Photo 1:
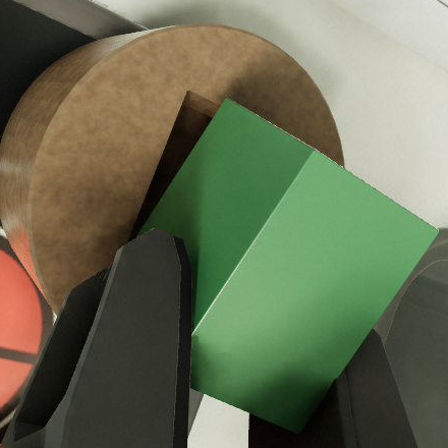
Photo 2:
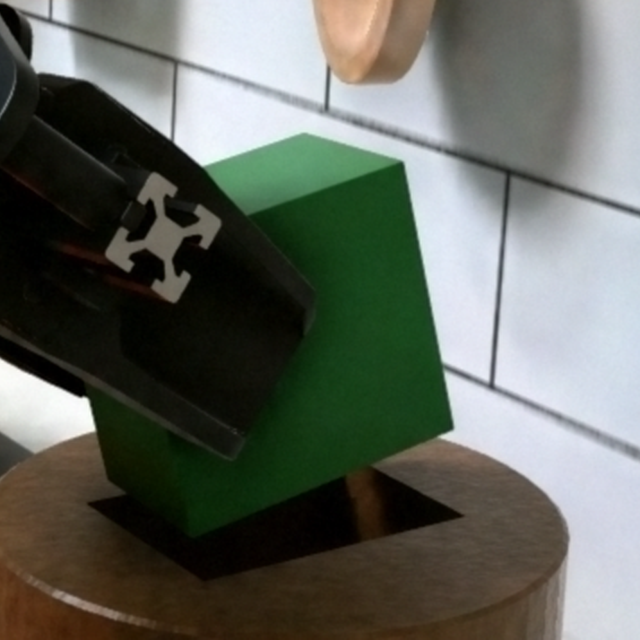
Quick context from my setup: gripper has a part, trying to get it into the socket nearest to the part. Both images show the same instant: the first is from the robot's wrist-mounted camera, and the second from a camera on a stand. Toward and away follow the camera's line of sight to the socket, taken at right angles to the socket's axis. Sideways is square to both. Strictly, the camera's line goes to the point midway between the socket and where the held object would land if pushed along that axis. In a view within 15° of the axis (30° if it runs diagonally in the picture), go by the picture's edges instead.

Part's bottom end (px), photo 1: (224, 208)
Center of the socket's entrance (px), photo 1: (207, 203)
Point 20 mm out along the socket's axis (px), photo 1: (258, 224)
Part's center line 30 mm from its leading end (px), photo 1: (287, 279)
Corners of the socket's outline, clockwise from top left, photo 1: (187, 89), (290, 139), (226, 310), (113, 276)
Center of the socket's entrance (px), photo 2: (276, 509)
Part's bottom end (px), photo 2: (279, 455)
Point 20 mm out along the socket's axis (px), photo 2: (282, 363)
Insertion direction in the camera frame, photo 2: [-0.04, 0.97, 0.25]
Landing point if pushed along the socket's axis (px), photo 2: (277, 508)
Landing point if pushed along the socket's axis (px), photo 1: (207, 201)
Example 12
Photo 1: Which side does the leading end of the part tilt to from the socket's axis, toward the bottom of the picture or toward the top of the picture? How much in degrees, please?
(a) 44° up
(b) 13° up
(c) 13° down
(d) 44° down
b
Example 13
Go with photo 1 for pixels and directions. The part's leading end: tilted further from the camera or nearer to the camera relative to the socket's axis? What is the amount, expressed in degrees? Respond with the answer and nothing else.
Further, 6°
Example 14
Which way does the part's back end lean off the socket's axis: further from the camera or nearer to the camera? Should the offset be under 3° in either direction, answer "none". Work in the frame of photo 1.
Nearer
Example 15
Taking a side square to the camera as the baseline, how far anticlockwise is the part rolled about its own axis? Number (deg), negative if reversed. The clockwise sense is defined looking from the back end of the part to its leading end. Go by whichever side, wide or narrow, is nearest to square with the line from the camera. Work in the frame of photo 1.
17
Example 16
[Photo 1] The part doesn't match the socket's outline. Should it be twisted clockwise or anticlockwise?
anticlockwise
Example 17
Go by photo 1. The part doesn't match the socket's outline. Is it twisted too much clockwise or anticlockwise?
clockwise
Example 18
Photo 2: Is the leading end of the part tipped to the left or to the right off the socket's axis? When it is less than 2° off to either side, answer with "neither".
Right
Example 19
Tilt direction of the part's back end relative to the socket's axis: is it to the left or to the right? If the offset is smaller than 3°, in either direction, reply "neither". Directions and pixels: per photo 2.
Left
